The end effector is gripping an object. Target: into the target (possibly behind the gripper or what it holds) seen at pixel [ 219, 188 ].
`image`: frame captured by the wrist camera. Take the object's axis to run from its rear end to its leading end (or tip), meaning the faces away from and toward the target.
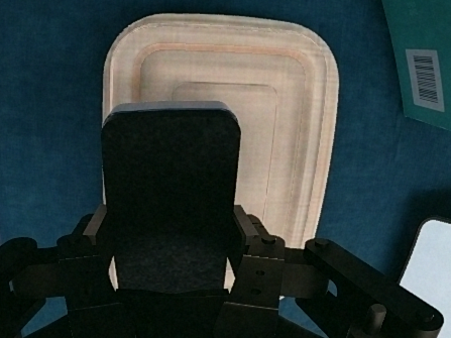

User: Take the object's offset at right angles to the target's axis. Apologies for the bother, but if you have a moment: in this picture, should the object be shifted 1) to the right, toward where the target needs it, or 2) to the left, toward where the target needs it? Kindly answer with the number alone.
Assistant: 1

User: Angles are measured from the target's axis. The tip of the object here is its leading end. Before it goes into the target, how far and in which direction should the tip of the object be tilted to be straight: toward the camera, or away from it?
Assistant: 7° away from the camera

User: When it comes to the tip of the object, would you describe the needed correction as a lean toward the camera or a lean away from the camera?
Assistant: Away

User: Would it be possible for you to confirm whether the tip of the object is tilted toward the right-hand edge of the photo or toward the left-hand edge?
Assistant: It is tilted toward the right-hand edge.

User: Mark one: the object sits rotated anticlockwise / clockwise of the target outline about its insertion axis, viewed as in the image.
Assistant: anticlockwise

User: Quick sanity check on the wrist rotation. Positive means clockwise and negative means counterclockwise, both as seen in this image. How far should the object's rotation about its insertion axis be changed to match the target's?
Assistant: 2°

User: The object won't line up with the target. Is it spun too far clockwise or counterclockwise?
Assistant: It's spun 2° too far counterclockwise.
